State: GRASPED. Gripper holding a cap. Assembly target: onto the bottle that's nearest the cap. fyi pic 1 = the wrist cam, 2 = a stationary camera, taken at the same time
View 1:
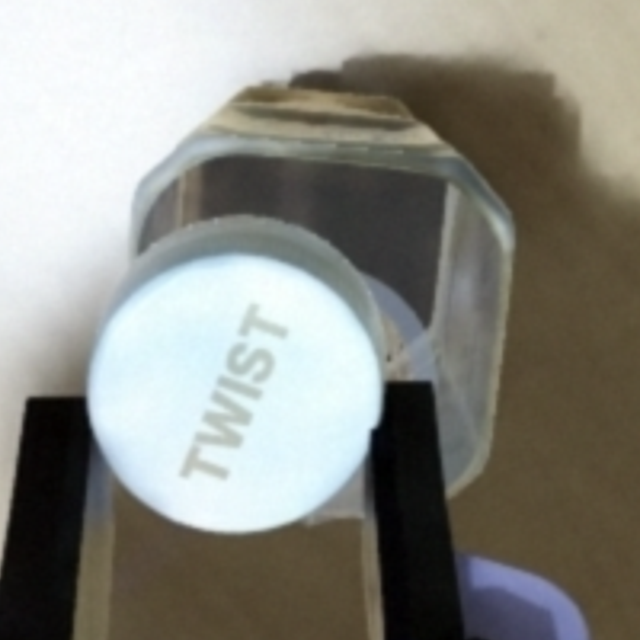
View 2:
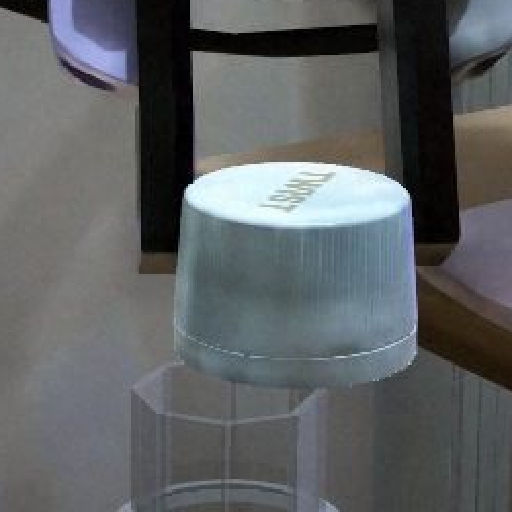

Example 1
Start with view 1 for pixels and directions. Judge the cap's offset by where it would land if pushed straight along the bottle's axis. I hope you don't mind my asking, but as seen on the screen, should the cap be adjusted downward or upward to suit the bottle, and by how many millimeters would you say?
Downward, 10.5 mm
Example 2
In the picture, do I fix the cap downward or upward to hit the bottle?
Fix it downward in the picture.
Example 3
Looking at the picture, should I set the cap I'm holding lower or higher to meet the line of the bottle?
lower
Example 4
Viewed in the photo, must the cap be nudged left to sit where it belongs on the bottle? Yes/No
No
